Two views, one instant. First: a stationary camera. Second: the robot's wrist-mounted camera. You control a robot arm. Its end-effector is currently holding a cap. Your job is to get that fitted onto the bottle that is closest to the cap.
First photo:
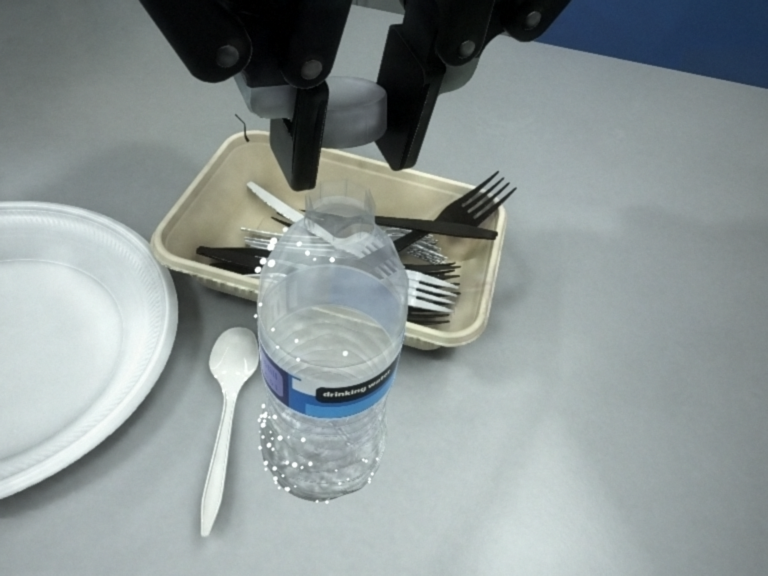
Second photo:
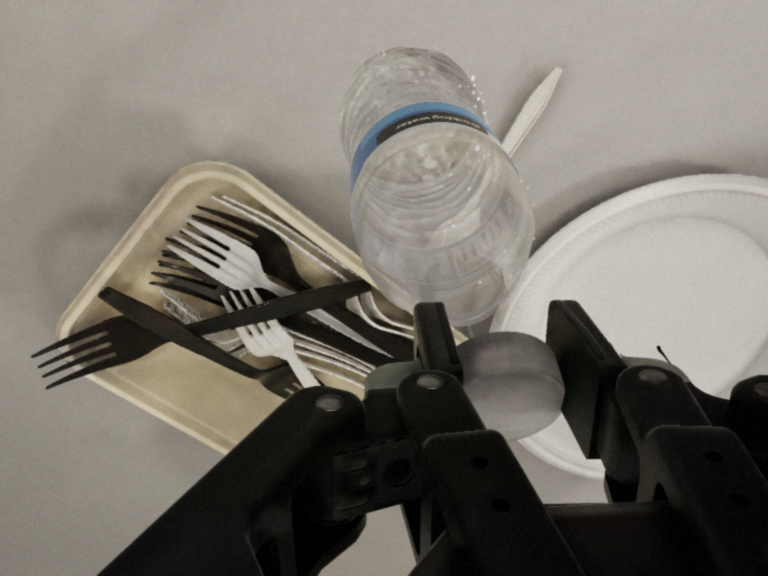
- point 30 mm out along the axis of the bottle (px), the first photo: x=347, y=124
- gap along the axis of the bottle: 27.9 mm
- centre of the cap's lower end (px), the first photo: x=338, y=130
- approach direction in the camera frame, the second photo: [-0.06, -0.51, 0.86]
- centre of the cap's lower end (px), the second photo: x=495, y=369
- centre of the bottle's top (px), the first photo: x=341, y=200
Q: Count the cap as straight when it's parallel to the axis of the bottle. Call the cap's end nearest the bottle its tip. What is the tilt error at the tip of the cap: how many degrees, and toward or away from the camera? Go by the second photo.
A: 13° toward the camera
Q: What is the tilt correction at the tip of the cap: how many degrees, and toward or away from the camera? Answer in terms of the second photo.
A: 13° away from the camera
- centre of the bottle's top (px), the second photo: x=467, y=306
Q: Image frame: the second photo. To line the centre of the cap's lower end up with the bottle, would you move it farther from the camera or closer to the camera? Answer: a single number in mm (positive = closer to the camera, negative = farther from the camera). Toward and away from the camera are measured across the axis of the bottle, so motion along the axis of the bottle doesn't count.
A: 1.6
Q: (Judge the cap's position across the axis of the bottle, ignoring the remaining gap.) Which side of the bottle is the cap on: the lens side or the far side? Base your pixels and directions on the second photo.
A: the far side
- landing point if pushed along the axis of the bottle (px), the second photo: x=475, y=309
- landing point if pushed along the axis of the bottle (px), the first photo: x=333, y=200
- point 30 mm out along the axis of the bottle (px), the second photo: x=487, y=372
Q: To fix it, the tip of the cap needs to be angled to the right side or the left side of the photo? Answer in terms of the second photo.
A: It needs to be angled to the left side.
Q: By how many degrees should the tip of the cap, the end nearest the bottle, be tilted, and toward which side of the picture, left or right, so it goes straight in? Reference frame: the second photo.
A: 4° to the left
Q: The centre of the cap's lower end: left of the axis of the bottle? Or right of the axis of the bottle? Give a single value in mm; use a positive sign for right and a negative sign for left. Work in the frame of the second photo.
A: 2.0
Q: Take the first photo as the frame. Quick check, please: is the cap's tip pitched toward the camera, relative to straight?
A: Yes
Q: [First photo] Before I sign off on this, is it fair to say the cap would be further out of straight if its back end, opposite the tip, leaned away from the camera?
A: Yes
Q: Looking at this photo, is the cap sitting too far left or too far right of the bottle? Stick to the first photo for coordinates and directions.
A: It's sitting too far left.
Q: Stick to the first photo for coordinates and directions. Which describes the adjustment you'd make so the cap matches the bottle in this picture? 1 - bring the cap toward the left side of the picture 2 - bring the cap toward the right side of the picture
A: 2
